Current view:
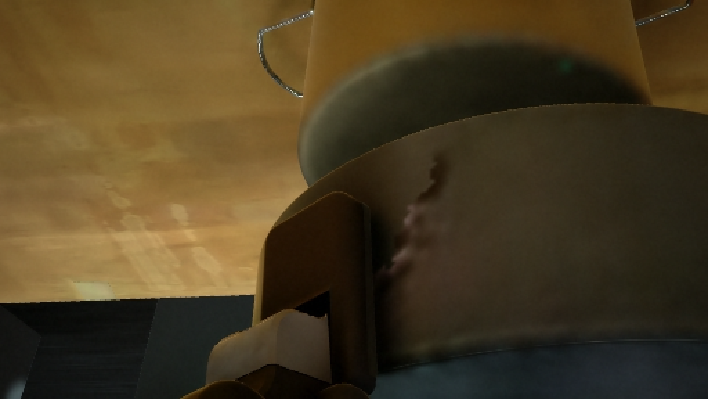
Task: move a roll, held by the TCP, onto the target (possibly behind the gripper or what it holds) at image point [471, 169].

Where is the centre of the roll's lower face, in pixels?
(527, 283)

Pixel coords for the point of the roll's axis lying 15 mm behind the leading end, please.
(535, 337)

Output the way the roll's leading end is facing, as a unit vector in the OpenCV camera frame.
[0.01, -0.82, 0.57]

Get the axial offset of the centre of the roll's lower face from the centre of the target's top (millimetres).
21.6

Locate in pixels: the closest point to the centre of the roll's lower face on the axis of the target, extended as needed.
(474, 241)

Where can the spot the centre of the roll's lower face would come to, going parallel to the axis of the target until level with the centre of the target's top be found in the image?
(521, 215)

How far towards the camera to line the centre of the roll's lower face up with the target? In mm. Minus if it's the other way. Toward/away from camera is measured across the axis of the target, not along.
22.4

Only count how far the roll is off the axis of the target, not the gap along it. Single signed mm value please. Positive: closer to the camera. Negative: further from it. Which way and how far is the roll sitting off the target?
-22.4

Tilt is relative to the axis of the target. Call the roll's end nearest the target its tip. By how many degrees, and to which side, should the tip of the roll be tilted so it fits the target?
3° to the right

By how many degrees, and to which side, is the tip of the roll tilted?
3° to the left

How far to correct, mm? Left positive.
12.3 mm

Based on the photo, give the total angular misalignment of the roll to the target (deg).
3
